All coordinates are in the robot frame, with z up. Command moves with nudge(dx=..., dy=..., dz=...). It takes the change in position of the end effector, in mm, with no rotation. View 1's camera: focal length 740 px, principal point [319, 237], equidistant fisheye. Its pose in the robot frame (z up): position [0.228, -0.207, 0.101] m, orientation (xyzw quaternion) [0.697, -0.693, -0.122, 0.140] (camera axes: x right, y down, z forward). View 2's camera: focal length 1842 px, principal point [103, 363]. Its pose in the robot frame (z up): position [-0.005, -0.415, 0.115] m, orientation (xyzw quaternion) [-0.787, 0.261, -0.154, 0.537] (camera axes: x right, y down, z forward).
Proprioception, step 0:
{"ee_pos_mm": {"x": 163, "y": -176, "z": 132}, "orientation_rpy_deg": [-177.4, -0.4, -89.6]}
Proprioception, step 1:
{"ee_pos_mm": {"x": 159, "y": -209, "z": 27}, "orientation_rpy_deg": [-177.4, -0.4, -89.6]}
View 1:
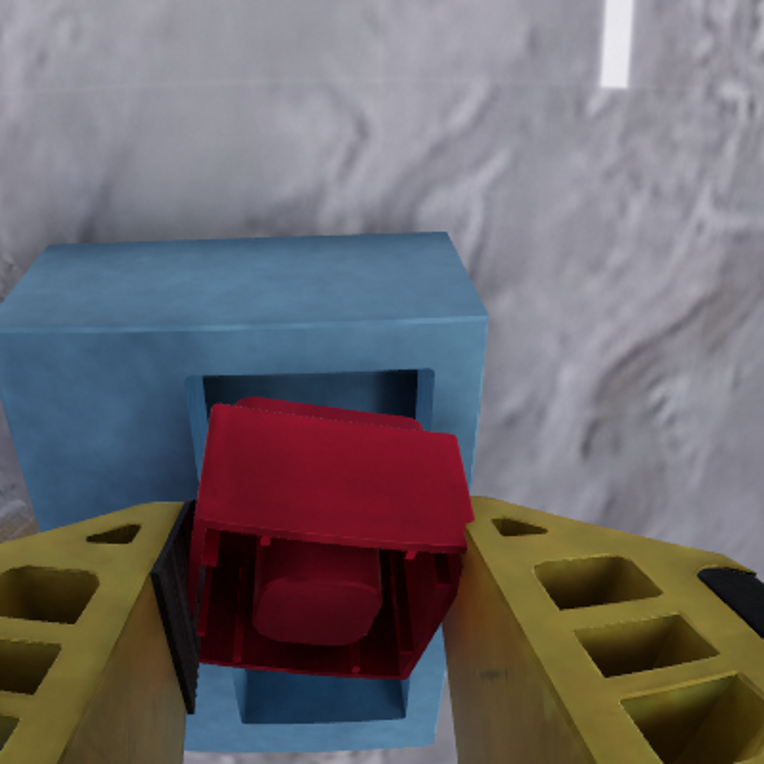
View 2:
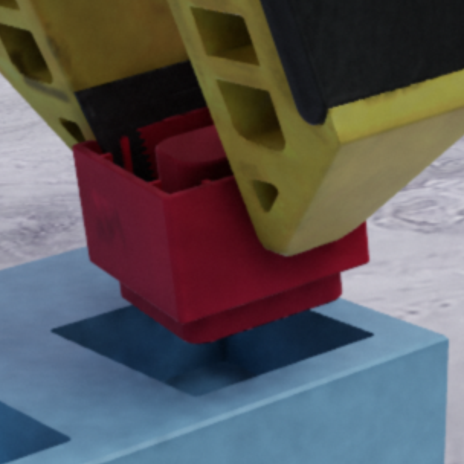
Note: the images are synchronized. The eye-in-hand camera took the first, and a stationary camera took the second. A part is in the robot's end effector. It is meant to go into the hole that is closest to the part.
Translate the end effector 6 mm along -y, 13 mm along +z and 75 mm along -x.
nudge(dx=-75, dy=-6, dz=13)
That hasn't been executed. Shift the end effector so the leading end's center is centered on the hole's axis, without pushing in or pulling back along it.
nudge(dx=-4, dy=0, dz=0)
